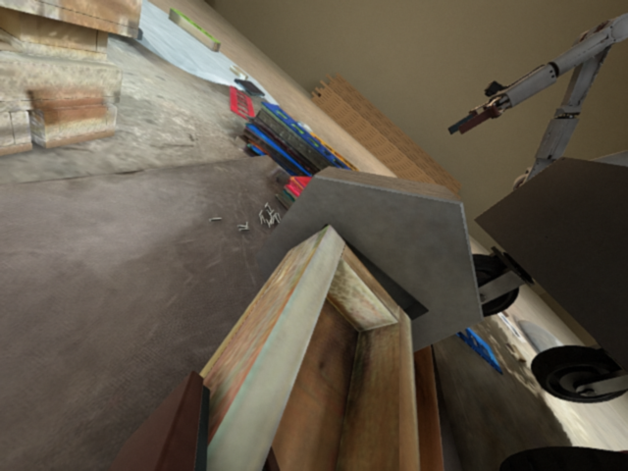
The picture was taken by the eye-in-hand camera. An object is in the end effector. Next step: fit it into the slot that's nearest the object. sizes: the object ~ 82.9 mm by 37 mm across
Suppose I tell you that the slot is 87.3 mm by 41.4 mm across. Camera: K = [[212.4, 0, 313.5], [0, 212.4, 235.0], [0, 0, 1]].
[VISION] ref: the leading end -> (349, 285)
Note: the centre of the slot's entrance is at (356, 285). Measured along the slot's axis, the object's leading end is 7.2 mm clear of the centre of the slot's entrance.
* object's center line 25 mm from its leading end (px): (341, 316)
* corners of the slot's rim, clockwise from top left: (326, 223), (429, 310), (382, 336), (291, 261)
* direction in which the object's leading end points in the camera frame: [0.32, -0.51, 0.80]
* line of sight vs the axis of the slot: 38°
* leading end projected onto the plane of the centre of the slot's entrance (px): (351, 278)
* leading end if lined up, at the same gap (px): (355, 291)
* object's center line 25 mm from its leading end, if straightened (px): (342, 313)
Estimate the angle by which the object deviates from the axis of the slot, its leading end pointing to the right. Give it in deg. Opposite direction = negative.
1
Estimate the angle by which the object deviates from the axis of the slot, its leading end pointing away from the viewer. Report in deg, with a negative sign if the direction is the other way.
-7
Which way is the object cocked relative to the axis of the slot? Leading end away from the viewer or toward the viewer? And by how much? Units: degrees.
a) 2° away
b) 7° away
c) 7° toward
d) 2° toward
c
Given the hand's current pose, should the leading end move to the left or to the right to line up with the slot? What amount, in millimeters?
4.5 mm right
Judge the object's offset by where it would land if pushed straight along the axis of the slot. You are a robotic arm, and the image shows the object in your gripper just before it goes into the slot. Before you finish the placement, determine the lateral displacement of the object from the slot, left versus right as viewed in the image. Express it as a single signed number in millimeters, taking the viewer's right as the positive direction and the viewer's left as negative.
-4.5 mm
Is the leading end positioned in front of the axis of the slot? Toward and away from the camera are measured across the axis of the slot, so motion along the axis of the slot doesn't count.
yes
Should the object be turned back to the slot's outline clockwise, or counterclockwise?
counterclockwise
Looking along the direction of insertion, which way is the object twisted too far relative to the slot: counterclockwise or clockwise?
clockwise
